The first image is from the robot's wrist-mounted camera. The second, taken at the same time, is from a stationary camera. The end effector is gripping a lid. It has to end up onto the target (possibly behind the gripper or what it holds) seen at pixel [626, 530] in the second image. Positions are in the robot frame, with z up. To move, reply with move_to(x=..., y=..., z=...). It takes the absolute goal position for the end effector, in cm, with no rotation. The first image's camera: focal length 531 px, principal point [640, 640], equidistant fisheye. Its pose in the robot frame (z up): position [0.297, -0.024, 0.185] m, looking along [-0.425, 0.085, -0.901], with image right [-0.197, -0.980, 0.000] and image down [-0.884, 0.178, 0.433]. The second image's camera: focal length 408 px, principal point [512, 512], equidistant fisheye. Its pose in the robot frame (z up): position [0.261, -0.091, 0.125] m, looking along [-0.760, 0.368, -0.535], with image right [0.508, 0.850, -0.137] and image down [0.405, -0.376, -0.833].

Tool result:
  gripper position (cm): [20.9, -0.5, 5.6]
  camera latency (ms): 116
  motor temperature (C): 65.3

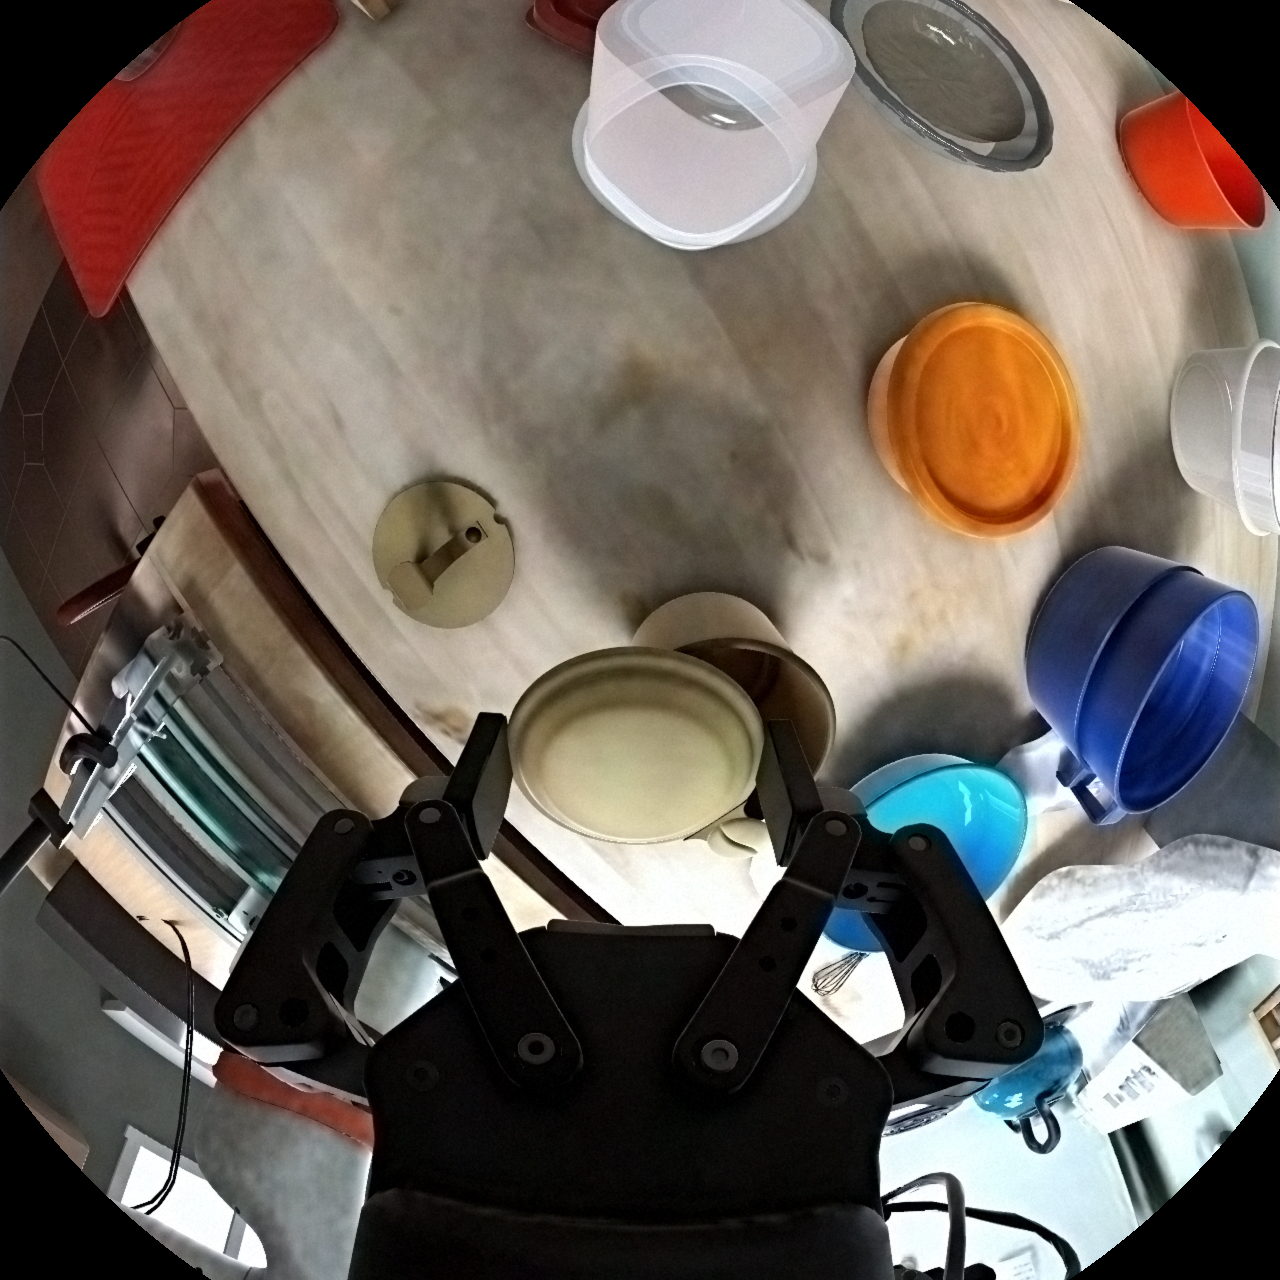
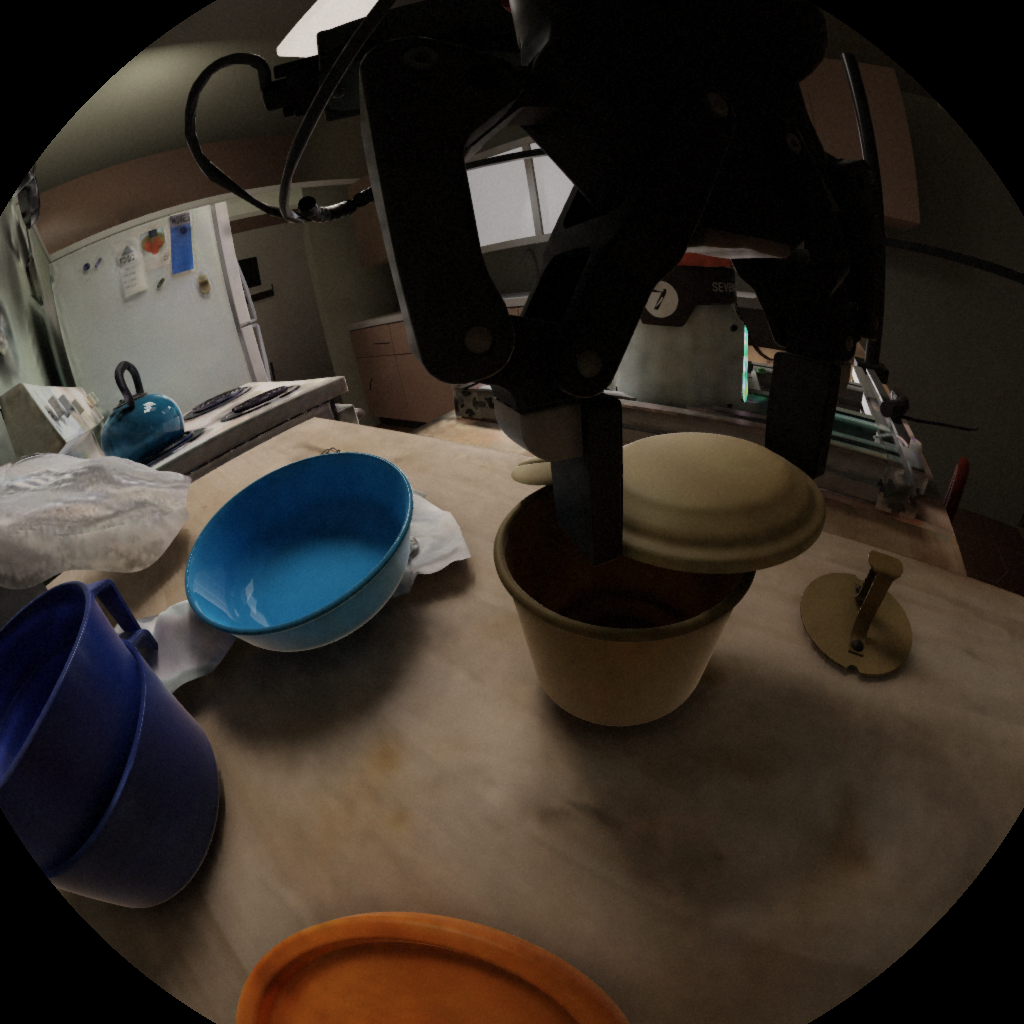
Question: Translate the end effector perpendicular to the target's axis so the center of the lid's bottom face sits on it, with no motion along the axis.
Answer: move_to(x=20.4, y=-3.0, z=5.6)
